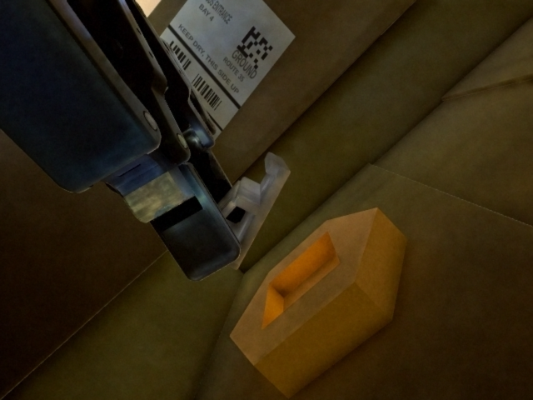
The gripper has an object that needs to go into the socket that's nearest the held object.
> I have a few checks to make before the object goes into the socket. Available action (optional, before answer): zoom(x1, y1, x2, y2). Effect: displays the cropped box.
zoom(100, 70, 430, 400)
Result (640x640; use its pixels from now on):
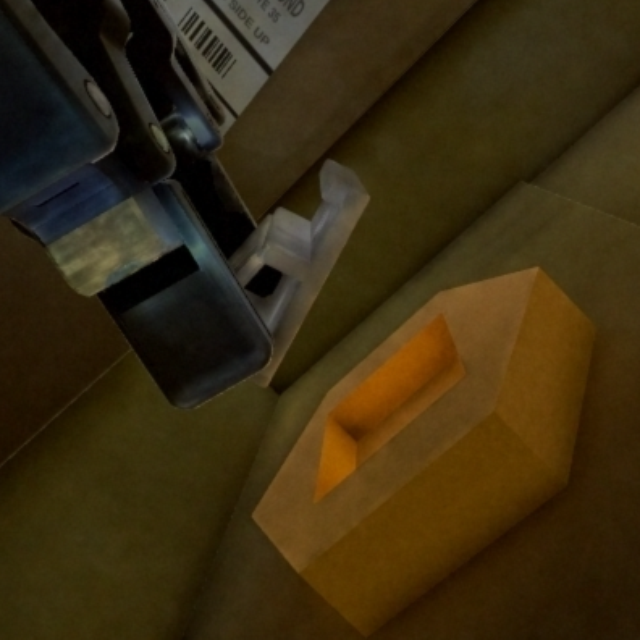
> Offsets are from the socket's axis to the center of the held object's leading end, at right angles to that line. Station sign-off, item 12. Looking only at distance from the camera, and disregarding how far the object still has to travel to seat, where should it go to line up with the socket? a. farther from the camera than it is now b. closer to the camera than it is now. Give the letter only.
a
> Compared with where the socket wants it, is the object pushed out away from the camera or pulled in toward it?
Pulled in
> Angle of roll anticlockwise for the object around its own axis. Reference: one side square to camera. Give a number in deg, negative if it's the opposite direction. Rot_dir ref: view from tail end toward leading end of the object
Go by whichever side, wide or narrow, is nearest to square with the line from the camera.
-13
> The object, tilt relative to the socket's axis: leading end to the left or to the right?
right
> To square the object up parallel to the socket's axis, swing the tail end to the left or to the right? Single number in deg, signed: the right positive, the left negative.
18
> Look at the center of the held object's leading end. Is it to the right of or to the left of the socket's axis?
right
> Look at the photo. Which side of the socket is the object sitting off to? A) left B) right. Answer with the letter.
B
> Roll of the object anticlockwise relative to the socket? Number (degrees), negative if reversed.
1
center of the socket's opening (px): [385, 397]
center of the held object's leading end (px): [316, 267]
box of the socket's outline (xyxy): [313, 312, 466, 505]
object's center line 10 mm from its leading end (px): [275, 246]
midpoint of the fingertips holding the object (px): [244, 340]
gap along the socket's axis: 35.1 mm
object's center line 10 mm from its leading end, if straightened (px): [283, 234]
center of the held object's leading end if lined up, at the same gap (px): [282, 294]
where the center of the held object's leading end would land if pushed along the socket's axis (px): [427, 379]
